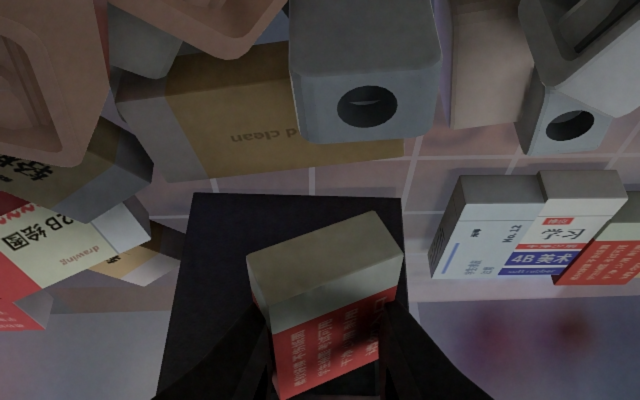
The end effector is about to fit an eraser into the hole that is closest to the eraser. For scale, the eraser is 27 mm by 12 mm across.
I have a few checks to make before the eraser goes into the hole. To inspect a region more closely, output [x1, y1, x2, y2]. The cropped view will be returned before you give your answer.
[170, 160, 410, 400]
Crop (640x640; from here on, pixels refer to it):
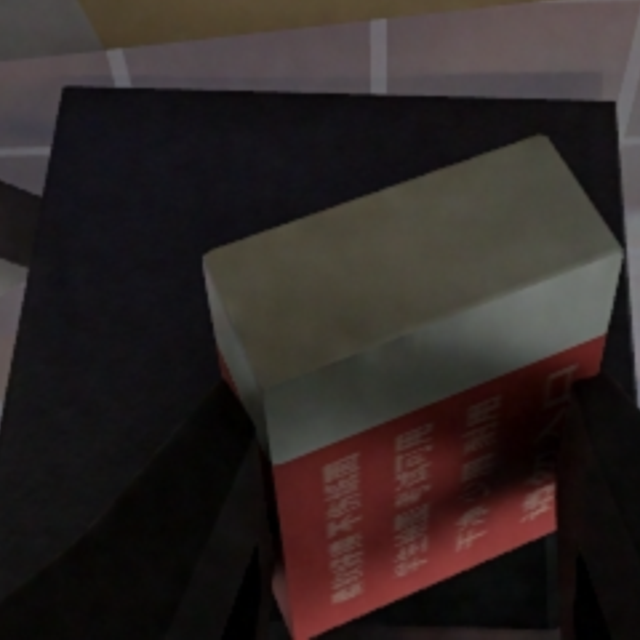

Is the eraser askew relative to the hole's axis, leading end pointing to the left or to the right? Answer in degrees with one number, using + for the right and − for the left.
1

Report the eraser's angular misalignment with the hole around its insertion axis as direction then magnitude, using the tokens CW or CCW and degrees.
CCW 26

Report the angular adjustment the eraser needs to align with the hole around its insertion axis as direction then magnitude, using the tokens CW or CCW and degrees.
CW 26

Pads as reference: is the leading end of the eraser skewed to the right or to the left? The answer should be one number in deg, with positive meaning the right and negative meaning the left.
0

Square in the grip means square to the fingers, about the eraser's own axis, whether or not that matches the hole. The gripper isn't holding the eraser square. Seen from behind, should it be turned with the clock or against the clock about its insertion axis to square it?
It should be turned with the clock.

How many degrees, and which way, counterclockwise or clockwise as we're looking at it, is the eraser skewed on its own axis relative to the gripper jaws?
26 degrees counterclockwise

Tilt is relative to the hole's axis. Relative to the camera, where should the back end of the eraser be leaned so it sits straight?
Toward the camera
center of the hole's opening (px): x=398, y=542
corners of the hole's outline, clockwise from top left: x=245, y=460, x=556, y=468, x=562, y=630, x=231, y=621
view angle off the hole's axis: 17°
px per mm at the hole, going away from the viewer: 10.6
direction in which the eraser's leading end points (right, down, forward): [0.00, 0.65, 0.76]
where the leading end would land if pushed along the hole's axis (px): x=407, y=541
